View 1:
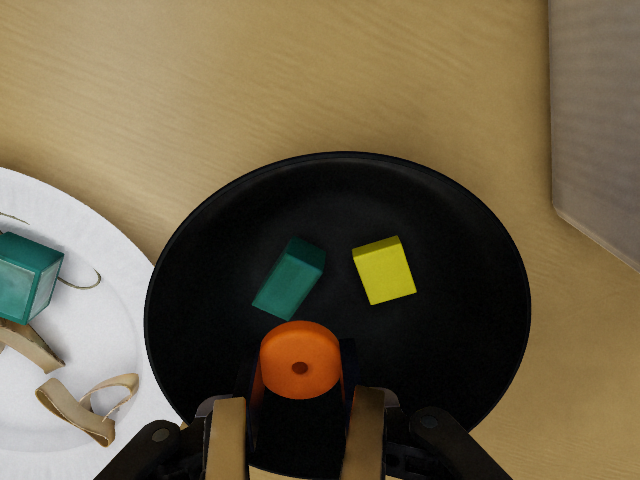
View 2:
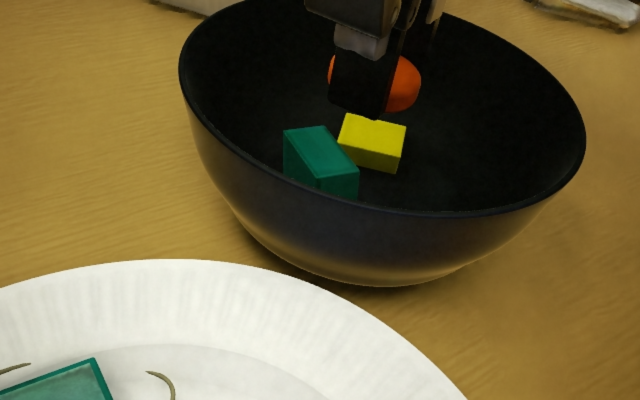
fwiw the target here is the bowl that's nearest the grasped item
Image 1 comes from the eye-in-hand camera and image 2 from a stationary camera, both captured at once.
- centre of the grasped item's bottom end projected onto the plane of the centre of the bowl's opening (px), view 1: [300, 348]
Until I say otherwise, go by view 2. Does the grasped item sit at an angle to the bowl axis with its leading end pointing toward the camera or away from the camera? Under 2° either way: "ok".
ok
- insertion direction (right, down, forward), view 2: [-0.16, 0.75, 0.64]
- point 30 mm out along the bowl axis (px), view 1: [346, 393]
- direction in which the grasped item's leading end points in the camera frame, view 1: [-0.03, -0.40, 0.92]
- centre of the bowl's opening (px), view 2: [385, 78]
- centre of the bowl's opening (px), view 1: [339, 345]
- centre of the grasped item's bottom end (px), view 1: [300, 353]
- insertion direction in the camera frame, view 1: [-0.03, -0.38, 0.93]
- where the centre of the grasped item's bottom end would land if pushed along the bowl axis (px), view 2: [369, 95]
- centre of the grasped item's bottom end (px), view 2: [371, 89]
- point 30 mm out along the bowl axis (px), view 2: [402, 11]
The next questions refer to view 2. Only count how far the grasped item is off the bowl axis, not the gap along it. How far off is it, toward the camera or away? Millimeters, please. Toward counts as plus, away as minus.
+17.0 mm
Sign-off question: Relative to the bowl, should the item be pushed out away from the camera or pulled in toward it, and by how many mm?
Out away from the camera, 17.0 mm
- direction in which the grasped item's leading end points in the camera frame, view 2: [-0.18, 0.73, 0.66]
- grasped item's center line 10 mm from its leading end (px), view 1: [299, 368]
